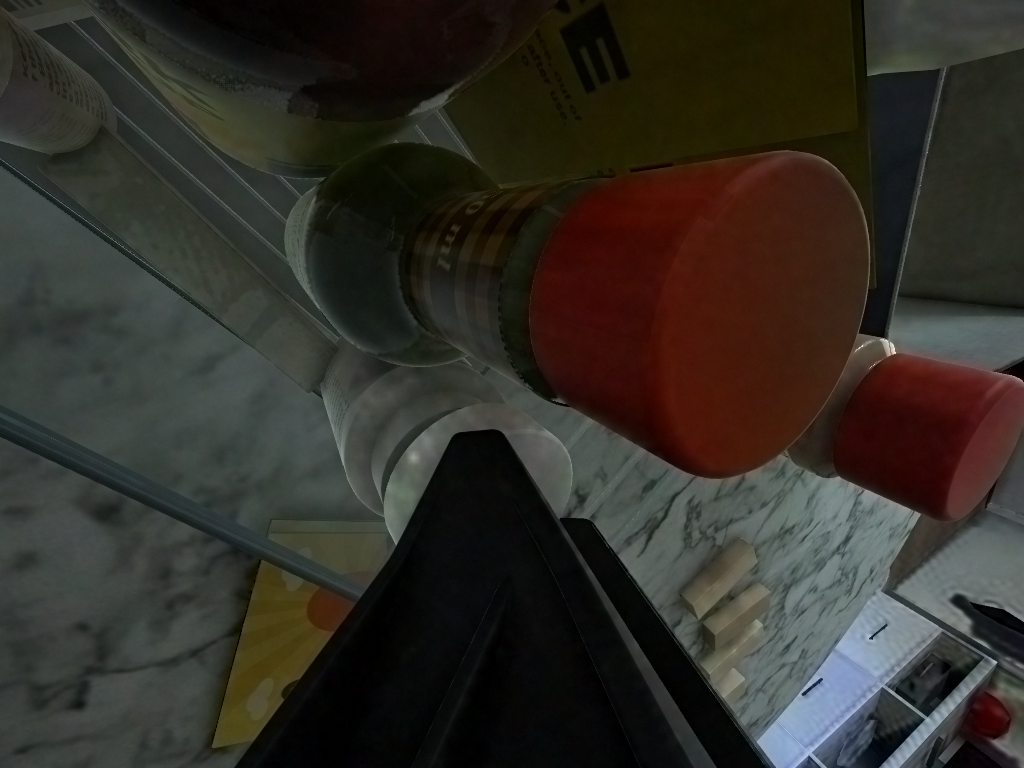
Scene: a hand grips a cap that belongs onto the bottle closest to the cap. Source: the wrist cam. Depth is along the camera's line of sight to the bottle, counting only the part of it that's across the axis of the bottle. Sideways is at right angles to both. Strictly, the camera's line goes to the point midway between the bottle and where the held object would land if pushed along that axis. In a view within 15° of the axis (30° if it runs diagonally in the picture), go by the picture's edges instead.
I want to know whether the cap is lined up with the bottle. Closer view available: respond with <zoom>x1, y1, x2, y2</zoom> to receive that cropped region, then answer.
<zoom>320, 380, 570, 630</zoom>
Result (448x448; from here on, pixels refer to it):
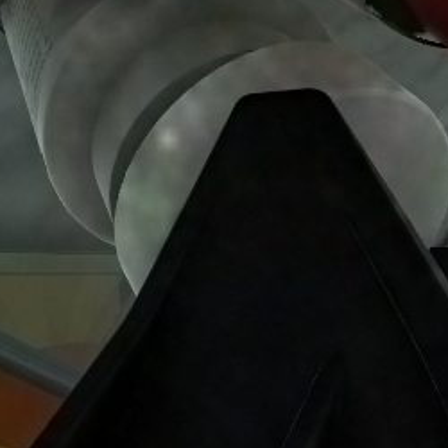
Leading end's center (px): (268, 182)
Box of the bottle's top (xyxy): [112, 49, 361, 289]
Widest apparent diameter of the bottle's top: 273 px
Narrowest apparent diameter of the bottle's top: 214 px
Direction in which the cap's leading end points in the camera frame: [-0.53, -0.40, 0.75]
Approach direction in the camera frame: [-0.45, -0.30, 0.84]
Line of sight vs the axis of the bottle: 36°
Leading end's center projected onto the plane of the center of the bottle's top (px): (256, 166)
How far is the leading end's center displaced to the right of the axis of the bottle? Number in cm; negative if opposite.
+0.20
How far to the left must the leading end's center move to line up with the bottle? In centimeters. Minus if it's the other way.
+0.20
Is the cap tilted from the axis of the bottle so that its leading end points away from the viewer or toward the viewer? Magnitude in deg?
9° toward
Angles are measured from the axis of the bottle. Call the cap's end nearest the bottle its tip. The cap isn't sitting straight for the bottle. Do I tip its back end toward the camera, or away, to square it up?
Toward
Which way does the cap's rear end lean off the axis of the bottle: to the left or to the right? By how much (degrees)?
1° right
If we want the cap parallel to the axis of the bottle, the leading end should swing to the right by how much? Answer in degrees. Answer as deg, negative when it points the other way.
+1
